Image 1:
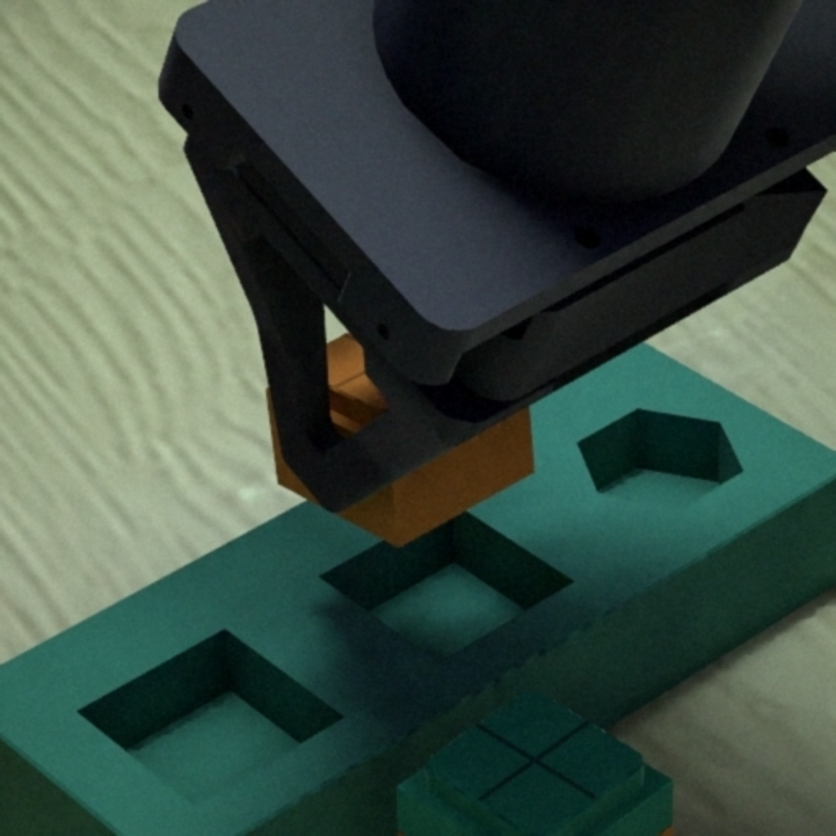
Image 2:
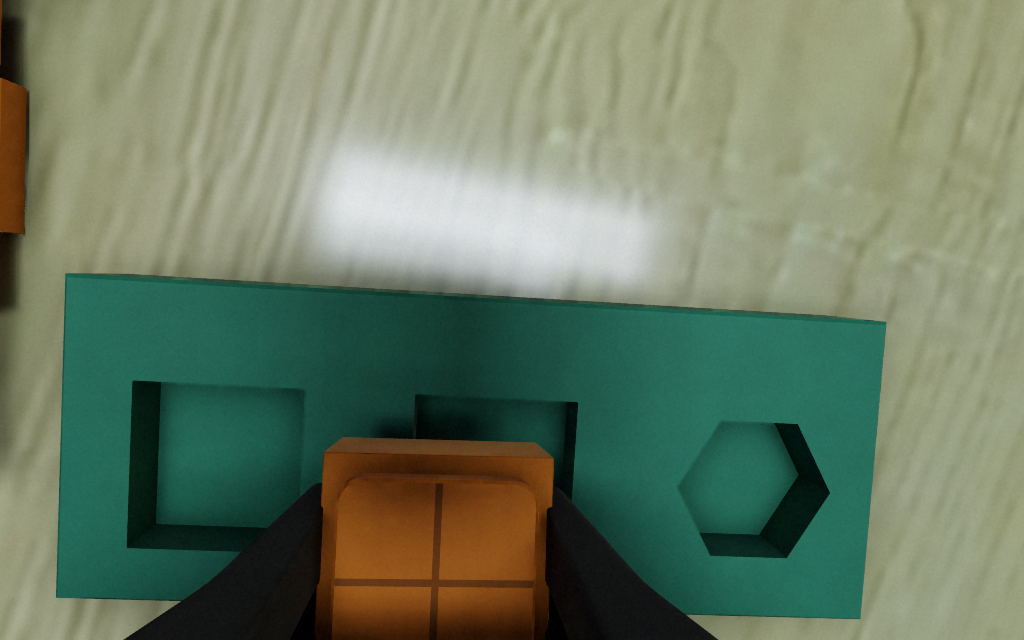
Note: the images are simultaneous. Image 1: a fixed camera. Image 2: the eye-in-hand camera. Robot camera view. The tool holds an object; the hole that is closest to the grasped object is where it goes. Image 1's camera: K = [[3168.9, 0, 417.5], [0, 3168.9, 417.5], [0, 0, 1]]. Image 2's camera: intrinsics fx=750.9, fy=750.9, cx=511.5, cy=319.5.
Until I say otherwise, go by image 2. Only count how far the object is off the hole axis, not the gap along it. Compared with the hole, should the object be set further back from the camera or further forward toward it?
Further forward
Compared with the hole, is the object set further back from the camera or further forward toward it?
Further back
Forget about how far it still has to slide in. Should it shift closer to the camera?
Yes
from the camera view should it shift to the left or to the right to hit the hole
to the right
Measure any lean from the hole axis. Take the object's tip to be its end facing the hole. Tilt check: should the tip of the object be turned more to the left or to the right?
right
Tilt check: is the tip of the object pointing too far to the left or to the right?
left
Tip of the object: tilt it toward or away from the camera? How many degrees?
Toward, 6°
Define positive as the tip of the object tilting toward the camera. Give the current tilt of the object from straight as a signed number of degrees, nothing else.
-6
